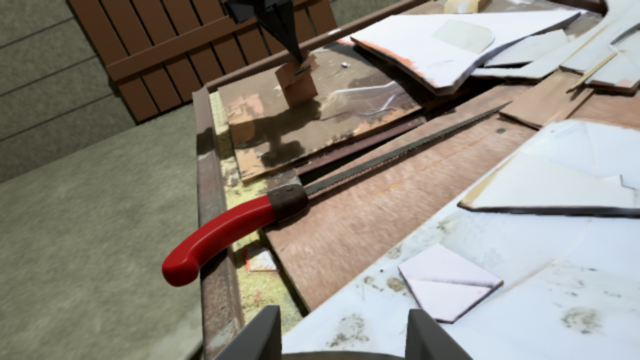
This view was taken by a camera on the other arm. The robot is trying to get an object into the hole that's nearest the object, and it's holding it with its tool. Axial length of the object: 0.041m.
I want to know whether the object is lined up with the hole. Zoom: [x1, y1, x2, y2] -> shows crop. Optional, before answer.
[250, 20, 350, 120]
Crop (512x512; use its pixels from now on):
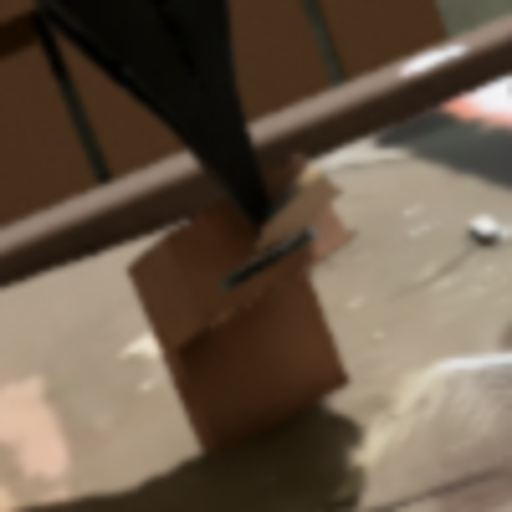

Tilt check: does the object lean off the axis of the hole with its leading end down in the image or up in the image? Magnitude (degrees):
11° down

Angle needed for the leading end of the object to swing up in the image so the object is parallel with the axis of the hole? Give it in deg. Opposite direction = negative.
11

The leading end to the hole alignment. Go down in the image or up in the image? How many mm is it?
5.6 mm down

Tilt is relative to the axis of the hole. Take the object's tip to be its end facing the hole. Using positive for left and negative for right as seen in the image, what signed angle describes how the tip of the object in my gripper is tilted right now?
-4°

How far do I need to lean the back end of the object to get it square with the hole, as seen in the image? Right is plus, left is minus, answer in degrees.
4°
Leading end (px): (285, 235)
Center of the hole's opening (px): (268, 258)
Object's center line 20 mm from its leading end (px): (301, 203)
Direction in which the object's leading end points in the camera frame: [-0.22, 0.18, 0.96]
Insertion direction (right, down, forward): [-0.30, 0.00, 0.96]
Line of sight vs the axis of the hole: 19°

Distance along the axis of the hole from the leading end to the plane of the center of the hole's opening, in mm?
Hard to tell from this far: roughly 0 to 55 mm. A closer look would settle it.
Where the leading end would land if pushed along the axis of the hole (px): (282, 236)
